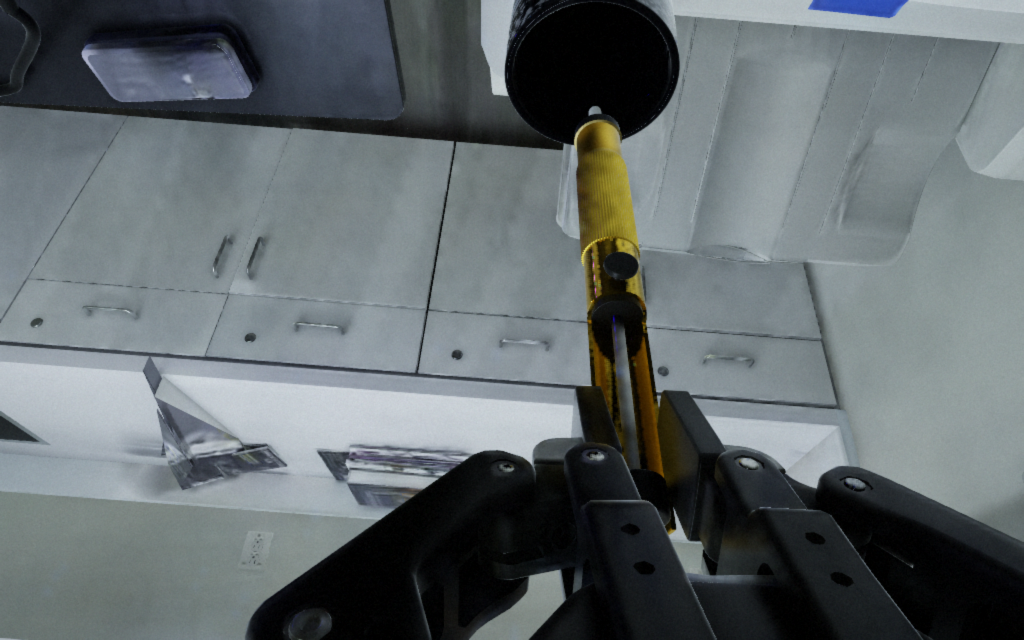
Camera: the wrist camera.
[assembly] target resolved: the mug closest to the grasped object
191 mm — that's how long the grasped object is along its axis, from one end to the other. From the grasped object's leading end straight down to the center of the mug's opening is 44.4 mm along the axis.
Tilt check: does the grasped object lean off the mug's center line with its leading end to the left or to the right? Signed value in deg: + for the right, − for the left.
-3
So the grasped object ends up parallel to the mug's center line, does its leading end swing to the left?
no
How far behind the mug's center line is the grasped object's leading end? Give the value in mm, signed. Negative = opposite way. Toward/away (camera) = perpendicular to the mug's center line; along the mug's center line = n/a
-15.3
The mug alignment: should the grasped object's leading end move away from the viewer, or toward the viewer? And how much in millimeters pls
away, 15.3 mm
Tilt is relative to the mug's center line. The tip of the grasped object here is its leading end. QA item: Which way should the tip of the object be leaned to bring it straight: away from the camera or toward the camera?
The tip should be leaned 8° toward the camera.
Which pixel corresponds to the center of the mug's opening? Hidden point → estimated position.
[590, 79]
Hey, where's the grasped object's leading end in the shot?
[594, 111]
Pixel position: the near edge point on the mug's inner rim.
[590, 1]
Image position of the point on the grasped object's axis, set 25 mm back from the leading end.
[598, 142]
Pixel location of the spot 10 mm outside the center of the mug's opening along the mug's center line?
[590, 92]
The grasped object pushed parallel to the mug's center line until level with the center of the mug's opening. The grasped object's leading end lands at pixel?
[595, 52]
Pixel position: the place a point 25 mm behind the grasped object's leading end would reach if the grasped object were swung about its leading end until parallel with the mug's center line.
[594, 149]
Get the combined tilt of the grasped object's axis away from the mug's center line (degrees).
8 degrees
